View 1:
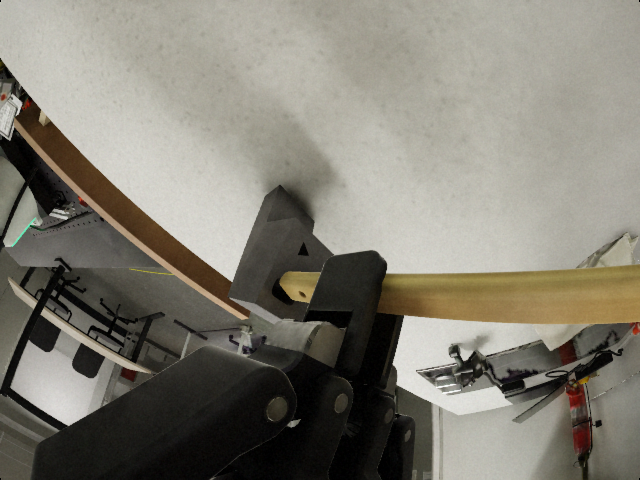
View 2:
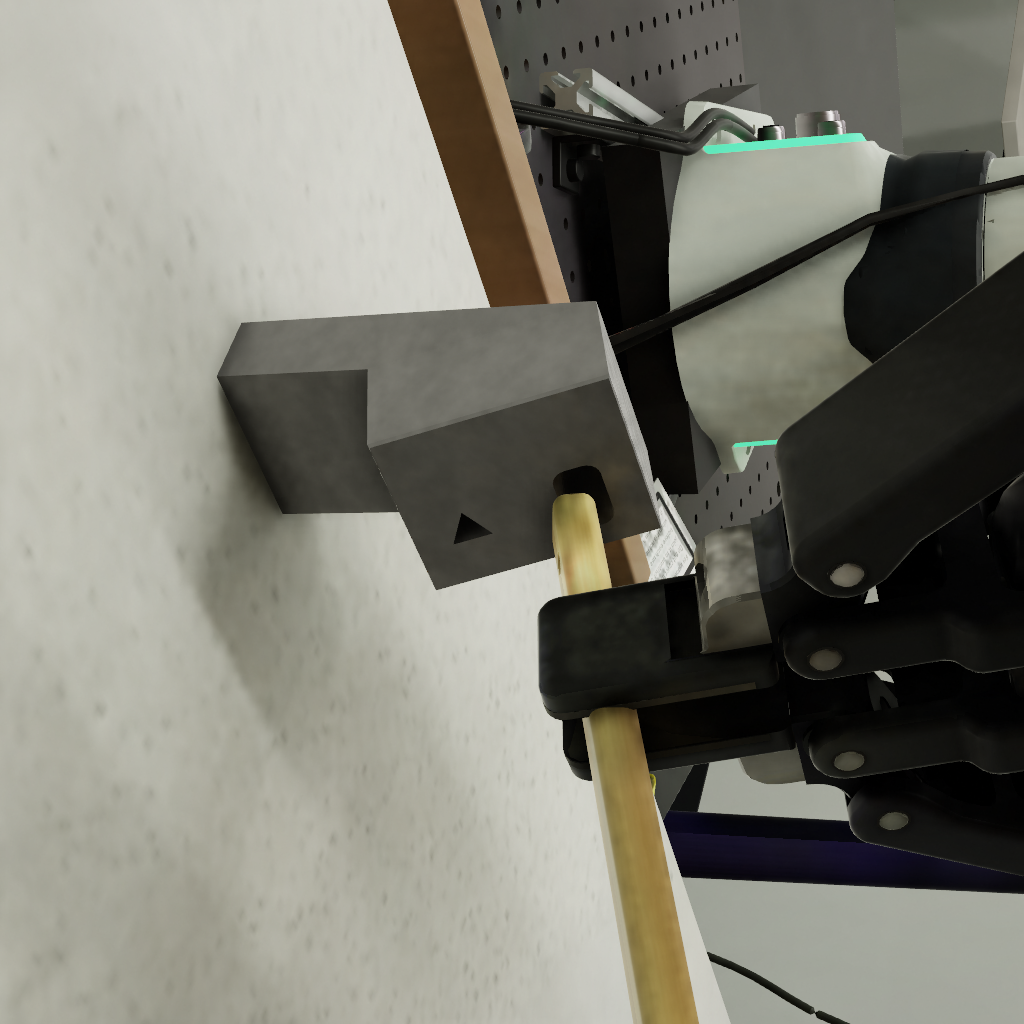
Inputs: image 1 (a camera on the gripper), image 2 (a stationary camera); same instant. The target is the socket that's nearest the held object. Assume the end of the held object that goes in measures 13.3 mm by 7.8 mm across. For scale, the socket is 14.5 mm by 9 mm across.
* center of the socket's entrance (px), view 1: x=284, y=292
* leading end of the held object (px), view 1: x=288, y=285
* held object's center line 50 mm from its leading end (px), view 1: x=384, y=293
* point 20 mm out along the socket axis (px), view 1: x=317, y=296
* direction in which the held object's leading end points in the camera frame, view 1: [-0.69, 0.06, 0.72]
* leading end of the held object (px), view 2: x=572, y=513
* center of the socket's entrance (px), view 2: x=583, y=498
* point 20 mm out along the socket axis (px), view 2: x=594, y=570
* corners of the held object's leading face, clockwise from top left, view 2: x=552, y=490, x=592, y=487, x=591, y=536, x=552, y=539
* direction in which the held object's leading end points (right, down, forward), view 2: [-0.10, -0.67, 0.74]
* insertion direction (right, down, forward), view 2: [-0.06, -0.64, 0.77]
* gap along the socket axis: 1.9 mm
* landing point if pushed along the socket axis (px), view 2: x=571, y=507
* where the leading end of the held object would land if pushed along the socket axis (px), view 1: x=285, y=285
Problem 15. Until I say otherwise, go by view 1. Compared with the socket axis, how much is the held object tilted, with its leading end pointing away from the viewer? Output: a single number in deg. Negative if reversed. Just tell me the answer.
4
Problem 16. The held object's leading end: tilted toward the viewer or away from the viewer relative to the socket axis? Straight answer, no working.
away
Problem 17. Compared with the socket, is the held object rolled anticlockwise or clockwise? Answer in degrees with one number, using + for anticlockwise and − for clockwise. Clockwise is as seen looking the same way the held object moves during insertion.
-17
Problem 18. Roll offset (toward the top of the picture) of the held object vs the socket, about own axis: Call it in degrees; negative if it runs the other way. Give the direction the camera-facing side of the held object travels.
17
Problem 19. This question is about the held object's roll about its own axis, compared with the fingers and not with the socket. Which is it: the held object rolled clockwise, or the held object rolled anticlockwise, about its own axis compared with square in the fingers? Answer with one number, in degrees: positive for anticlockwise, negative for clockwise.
-14
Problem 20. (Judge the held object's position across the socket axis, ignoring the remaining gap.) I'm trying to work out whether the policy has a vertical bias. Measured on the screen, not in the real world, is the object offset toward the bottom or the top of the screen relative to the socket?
Top
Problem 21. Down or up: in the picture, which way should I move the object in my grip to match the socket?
down
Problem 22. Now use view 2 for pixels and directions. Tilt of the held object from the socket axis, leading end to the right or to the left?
left
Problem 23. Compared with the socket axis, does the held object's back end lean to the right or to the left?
right
